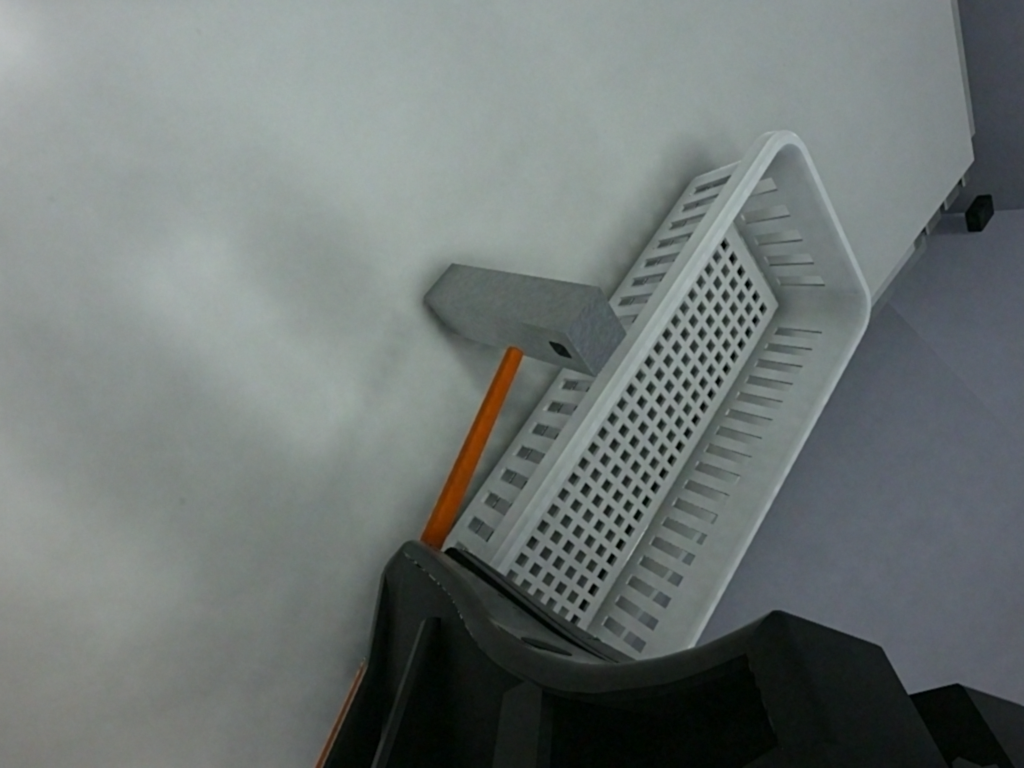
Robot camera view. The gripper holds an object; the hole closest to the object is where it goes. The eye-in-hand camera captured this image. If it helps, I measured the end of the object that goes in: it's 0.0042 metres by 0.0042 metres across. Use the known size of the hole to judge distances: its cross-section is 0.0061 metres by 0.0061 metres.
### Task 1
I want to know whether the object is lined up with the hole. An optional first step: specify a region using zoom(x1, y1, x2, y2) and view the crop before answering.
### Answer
zoom(400, 260, 600, 460)
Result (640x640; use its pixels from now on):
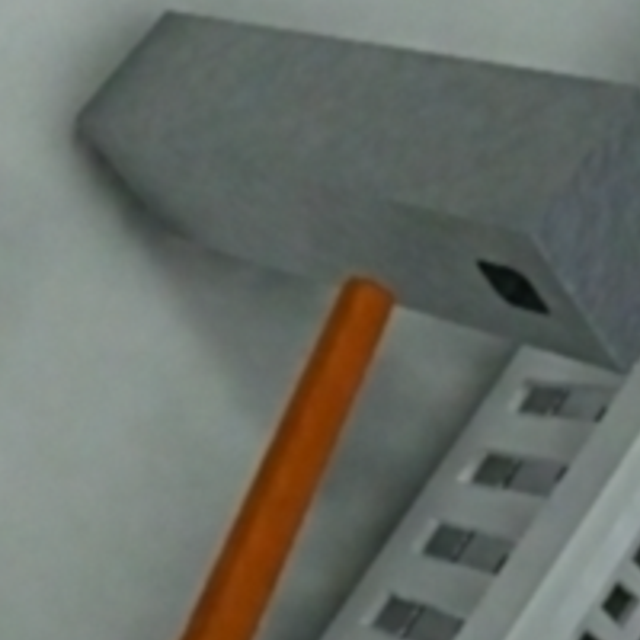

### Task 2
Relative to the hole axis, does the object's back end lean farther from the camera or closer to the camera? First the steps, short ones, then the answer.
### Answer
If it were straight, the object would be seen about 72° from end-on
It's seen about 79° from end-on
Its back end leans 79 - 72 = 7° farther from the camera, so its leading end points closer to the camera
Answer: Farther

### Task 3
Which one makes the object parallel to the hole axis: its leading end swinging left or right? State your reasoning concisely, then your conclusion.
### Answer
Leading end at (372, 285)
30 mm back along its center line: (224, 621)
If it were straight, that would be at (148, 572)
The difference has a component of 89.1 px right
At about 12.58 px/mm, that's 89.1 / 12.58 = 7.1 mm
Its back end leans asin(7.1 / 30) = 14° that way, so its leading end points left
Answer: Right

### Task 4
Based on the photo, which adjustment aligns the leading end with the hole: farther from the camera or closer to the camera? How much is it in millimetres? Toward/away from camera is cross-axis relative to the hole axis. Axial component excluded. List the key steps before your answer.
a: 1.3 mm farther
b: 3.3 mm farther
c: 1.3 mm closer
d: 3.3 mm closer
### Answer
Leading end at (372, 285), hole at (513, 287)
Gap along the axis ≈ 6.1 mm
Pushed straight in, it lands at (415, 230)
Its miss has a component of 14.3 px farther from the camera
Scale that way ≈ 4.27 px/mm
Offset = 14.3 / 4.27 = 3.3 mm
Answer: d
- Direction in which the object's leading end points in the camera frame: [0.40, -0.91, 0.13]
